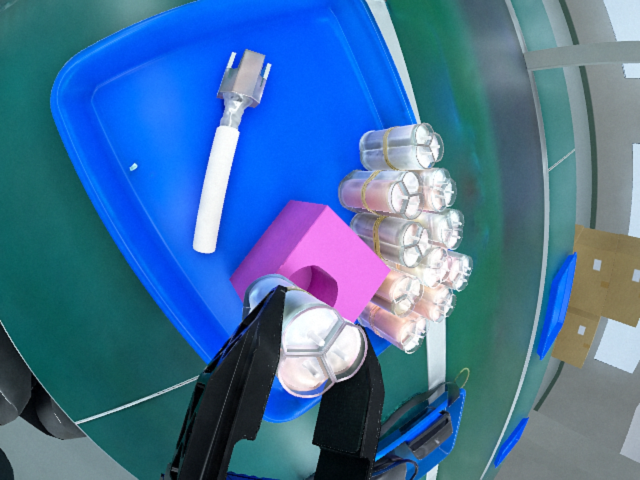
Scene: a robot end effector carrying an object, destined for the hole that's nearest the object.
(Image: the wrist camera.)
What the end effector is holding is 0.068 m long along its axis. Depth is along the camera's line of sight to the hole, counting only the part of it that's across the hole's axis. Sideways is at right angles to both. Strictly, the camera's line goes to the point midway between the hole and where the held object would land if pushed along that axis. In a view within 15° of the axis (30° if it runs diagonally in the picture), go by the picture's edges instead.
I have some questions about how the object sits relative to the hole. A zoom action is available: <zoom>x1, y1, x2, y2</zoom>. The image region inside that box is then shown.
<zoom>110, 170, 400, 460</zoom>
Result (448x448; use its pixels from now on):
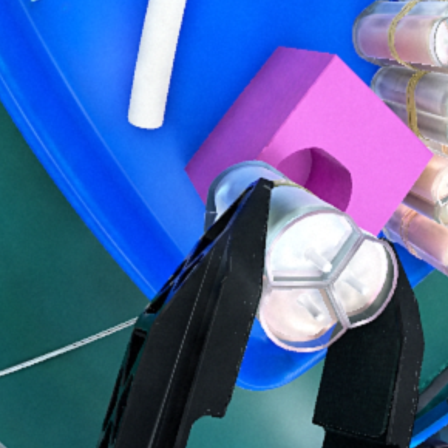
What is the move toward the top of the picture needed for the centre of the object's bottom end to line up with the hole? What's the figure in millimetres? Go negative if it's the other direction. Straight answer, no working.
+19
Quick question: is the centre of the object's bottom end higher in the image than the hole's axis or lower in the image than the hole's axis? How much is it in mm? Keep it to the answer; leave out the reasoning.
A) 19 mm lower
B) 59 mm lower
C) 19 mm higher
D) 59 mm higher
A
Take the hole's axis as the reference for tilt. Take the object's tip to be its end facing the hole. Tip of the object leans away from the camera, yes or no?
Yes
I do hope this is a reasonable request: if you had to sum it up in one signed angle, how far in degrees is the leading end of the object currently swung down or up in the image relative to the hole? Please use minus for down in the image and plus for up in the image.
-3.2°
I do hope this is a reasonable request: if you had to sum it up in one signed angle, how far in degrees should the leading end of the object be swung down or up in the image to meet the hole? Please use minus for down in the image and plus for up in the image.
+3.2°
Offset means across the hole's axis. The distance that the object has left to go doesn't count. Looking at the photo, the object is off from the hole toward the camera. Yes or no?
Yes
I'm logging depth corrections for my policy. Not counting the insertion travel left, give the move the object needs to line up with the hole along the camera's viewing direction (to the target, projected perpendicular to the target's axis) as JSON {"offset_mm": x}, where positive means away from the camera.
{"offset_mm": 17}
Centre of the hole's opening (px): [309, 195]
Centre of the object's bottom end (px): [254, 214]
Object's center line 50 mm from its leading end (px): [305, 263]
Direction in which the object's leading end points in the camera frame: [-0.40, -0.02, 0.92]
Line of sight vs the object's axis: 20.6 degrees
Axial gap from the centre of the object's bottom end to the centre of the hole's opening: 9 mm
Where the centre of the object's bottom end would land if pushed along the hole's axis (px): [245, 204]
